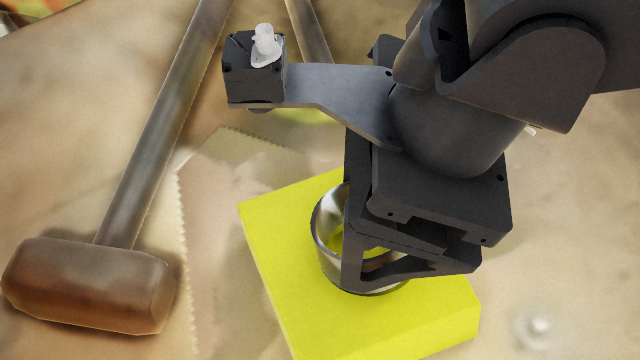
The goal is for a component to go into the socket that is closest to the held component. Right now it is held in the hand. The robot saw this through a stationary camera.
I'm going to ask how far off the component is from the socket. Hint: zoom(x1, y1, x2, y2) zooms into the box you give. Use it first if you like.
zoom(270, 160, 460, 350)
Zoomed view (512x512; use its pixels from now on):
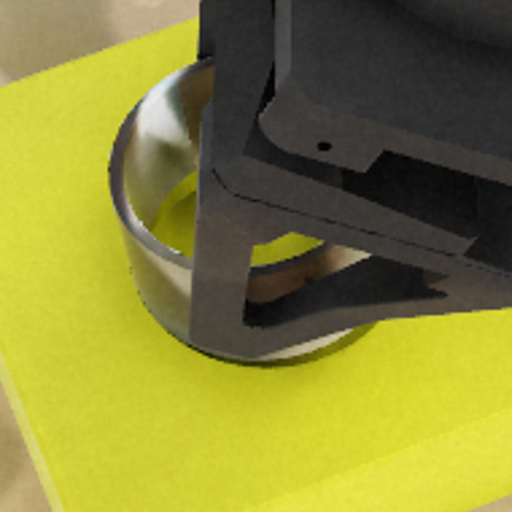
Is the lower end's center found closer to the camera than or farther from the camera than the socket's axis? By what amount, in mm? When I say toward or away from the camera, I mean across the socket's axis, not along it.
3.0 mm closer
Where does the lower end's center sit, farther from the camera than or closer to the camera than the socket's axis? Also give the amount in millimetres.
3.0 mm closer
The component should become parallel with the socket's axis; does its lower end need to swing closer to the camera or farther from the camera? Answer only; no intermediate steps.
Farther
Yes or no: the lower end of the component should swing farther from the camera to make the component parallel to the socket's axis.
Yes
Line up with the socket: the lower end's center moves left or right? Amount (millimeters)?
0.7 mm right
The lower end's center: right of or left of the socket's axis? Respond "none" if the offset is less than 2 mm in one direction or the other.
none
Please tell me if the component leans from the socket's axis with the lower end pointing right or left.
Right
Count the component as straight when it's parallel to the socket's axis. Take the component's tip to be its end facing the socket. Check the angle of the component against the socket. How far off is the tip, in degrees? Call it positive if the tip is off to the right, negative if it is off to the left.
+4°
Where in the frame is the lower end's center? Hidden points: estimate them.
(265, 244)
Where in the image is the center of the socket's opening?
(268, 242)
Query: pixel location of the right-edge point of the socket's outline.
(410, 233)
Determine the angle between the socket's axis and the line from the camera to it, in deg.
31
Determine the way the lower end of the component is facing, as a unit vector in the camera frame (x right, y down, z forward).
[0.15, 0.63, 0.76]
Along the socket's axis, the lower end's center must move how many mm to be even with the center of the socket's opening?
4.1 mm
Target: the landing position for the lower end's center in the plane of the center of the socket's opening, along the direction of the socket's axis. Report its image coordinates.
(266, 255)
